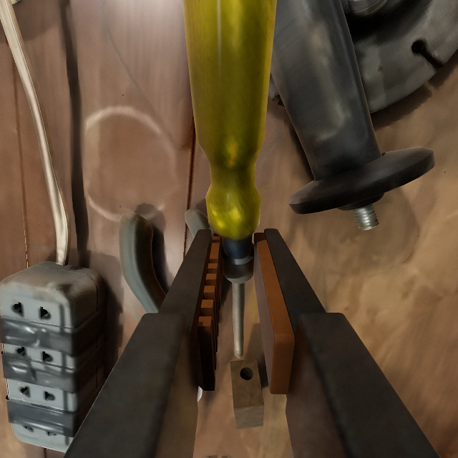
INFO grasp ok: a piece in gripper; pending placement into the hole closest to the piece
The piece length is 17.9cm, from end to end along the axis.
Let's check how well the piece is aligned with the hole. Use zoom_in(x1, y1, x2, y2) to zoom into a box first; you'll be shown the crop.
zoom_in(190, 300, 290, 400)
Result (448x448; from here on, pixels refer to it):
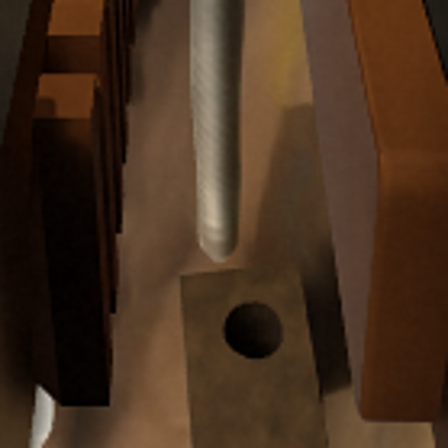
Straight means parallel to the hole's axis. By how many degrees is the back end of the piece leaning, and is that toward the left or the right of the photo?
2.8°, toward the right.
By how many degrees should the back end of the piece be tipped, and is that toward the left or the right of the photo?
2.8°, toward the left.
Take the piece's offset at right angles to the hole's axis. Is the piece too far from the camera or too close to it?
Too far from the camera, by 5.9 mm.
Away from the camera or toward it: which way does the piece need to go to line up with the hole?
toward
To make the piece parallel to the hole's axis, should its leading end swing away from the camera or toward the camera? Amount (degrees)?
Toward, 2.8 degrees
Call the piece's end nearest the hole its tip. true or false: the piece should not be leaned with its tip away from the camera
true
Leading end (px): (219, 255)
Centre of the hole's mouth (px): (253, 330)
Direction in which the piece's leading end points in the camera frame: [0.02, 0.76, 0.65]
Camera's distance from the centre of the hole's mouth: 14.8 cm
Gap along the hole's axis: 7.0 mm
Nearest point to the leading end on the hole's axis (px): (251, 306)
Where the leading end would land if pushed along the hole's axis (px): (221, 280)
